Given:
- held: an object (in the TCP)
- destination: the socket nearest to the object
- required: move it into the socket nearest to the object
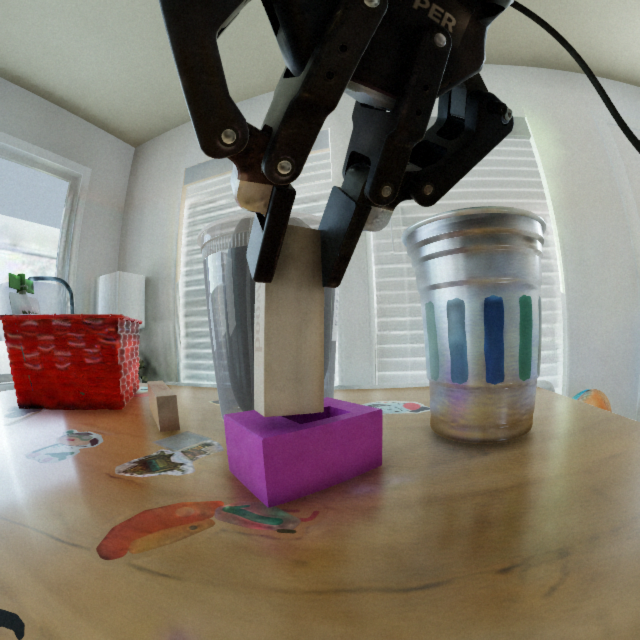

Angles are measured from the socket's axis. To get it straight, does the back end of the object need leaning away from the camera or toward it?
Toward the camera
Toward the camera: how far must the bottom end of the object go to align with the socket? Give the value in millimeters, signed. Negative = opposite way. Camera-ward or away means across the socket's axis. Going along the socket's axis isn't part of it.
-11.1
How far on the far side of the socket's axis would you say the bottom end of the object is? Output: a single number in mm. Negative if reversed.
-11.1
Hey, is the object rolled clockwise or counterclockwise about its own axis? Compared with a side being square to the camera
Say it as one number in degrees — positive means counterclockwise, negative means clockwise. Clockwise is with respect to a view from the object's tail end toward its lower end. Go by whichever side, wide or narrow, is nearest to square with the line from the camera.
22
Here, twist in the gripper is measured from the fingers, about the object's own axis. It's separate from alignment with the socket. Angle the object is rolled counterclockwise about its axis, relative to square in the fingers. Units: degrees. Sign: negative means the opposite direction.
1
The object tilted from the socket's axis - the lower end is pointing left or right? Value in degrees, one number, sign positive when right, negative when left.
-2
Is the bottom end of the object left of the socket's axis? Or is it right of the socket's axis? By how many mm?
left, 11.8 mm
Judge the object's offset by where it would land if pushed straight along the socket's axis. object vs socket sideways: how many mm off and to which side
11.8 mm, left
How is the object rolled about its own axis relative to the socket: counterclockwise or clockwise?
clockwise
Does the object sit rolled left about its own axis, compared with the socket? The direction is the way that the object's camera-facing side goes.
yes
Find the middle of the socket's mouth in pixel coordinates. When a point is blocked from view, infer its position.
(316, 414)
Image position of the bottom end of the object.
(288, 411)
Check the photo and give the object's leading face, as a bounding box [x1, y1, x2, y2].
[253, 406, 324, 417]
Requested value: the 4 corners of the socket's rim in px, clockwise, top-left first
(280, 415), (329, 406), (351, 412), (300, 424)
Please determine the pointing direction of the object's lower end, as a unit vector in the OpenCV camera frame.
[0.00, 1.00, -0.09]
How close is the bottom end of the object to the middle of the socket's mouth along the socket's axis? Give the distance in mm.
4.6 mm
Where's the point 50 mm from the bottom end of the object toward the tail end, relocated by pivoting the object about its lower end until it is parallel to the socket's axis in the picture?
(283, 288)
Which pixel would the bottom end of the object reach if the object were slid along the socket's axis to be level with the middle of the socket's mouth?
(289, 422)
